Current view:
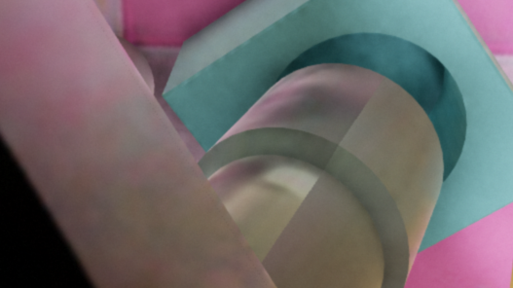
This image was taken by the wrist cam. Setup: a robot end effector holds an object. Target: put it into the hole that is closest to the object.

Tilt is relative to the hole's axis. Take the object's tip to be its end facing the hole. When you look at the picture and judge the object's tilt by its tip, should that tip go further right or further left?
The tip should go further left.

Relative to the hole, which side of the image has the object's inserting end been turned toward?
Right

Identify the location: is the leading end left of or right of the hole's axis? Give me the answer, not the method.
Left

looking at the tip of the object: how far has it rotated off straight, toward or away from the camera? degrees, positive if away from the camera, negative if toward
+3.3°

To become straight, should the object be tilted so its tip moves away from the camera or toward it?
It should be tilted so its tip moves toward the camera.
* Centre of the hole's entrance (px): [363, 127]
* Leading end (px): [342, 157]
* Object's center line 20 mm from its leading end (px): [315, 198]
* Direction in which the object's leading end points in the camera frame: [0.38, -0.30, 0.88]
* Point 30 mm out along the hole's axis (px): [372, 189]
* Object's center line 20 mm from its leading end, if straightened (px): [345, 203]
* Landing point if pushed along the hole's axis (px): [340, 131]
